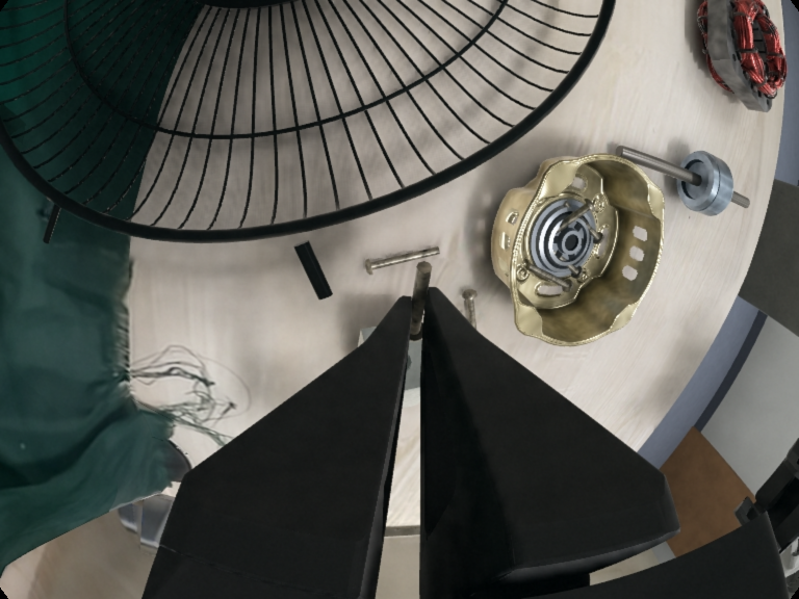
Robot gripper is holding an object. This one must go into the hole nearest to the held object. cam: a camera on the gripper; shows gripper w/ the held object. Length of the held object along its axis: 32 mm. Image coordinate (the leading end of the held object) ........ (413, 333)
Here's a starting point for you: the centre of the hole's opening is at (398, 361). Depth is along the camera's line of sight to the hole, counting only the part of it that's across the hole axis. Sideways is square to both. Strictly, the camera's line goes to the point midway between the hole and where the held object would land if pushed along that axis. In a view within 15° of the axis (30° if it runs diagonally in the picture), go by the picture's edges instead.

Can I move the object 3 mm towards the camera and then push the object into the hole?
No. That move goes the wrong way. Tilt the object's tail end 8° right, pivoting on its leading end. Shift the object 3 mm away from the camera. Then slide it straight in.
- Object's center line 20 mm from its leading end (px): (419, 297)
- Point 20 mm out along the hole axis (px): (408, 341)
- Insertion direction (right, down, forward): [-0.18, 0.52, 0.84]
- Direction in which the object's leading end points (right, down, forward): [-0.05, 0.57, 0.82]
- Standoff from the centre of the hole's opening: 32 mm
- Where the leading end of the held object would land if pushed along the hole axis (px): (395, 368)
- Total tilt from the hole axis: 8°
